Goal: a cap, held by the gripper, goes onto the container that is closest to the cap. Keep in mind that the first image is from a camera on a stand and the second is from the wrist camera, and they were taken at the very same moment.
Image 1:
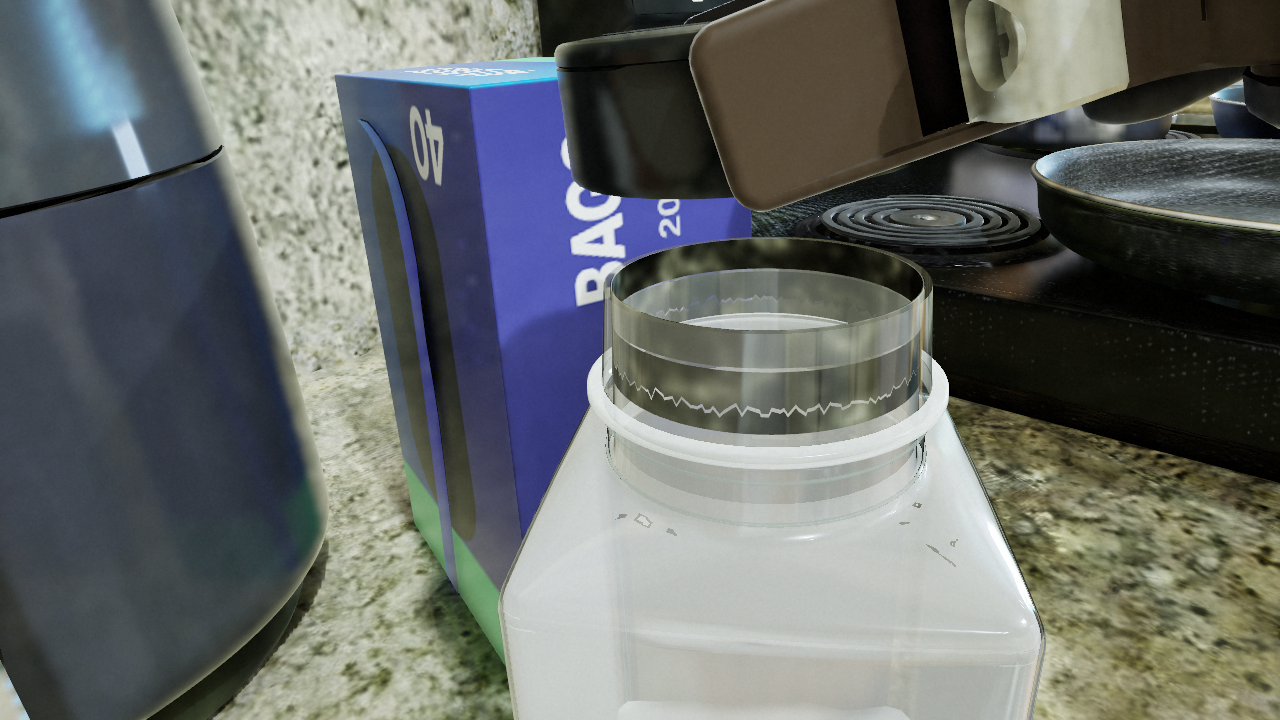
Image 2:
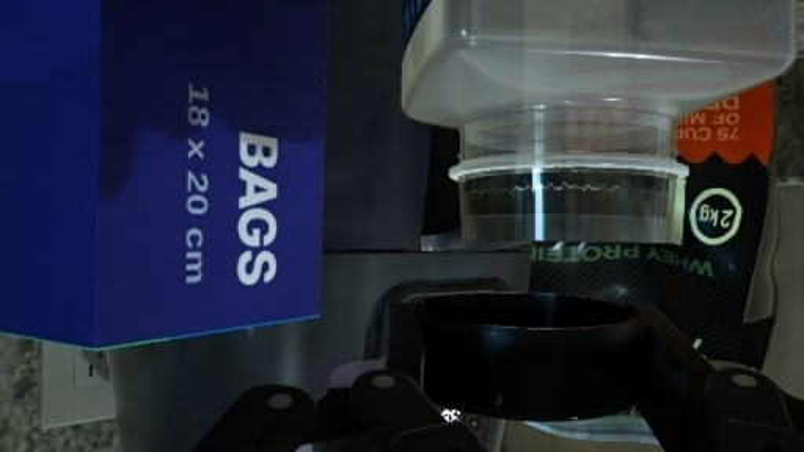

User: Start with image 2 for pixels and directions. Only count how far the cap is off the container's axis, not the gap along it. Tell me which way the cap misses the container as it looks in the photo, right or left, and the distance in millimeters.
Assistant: Left, 9.1 millimeters

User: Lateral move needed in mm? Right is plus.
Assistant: 9.1 mm

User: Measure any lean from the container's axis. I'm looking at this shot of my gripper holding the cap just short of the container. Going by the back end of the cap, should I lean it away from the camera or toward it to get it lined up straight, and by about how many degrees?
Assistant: Toward the camera, 4°

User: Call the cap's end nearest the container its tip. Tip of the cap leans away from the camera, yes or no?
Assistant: No
